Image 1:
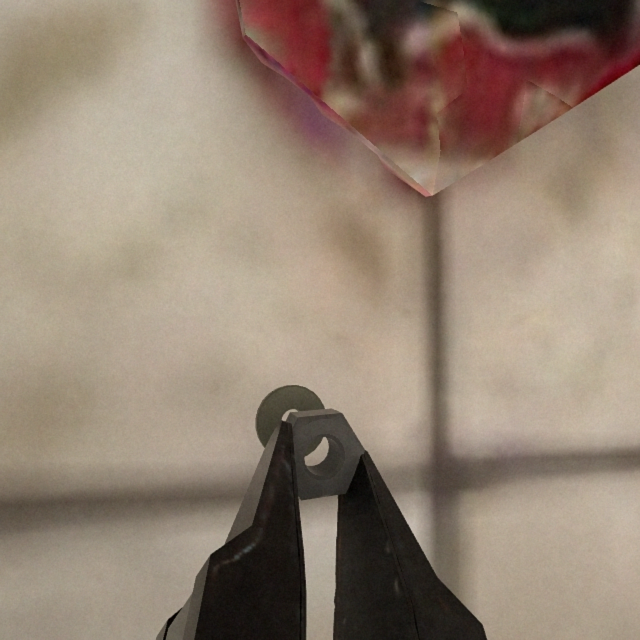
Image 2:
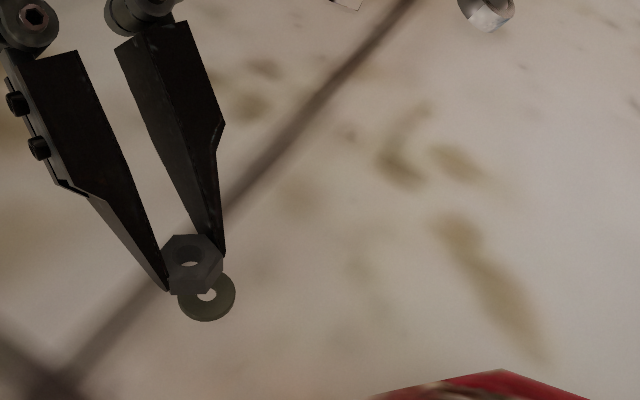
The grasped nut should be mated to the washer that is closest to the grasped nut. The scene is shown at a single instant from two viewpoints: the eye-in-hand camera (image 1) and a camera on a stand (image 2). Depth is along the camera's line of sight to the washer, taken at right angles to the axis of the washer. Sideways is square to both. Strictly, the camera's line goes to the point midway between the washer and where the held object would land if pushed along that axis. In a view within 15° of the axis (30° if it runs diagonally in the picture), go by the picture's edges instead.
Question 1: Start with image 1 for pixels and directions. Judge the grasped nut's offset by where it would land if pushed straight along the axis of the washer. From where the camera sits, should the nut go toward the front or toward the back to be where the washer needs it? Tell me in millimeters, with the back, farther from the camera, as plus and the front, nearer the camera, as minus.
-2.6 mm

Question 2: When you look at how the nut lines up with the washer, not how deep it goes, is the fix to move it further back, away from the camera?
No

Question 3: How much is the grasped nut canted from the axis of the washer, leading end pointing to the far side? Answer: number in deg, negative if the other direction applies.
1

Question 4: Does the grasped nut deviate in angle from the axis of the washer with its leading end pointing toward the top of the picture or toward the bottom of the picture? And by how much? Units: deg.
up, 6 degrees
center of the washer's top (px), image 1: (293, 422)
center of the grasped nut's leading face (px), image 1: (311, 447)
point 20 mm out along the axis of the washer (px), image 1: (327, 429)
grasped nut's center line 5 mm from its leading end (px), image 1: (318, 453)
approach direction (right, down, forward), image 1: [-0.35, 0.14, 0.92]
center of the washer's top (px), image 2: (206, 292)
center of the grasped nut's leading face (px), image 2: (190, 273)
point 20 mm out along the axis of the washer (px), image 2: (207, 252)
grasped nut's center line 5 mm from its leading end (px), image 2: (189, 261)
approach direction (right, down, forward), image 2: [-0.18, 0.63, 0.76]
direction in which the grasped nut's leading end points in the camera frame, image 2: [-0.12, 0.70, 0.70]
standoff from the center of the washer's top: 0.0079 m
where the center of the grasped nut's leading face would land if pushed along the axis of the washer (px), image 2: (190, 287)
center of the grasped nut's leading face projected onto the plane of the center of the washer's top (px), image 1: (299, 443)
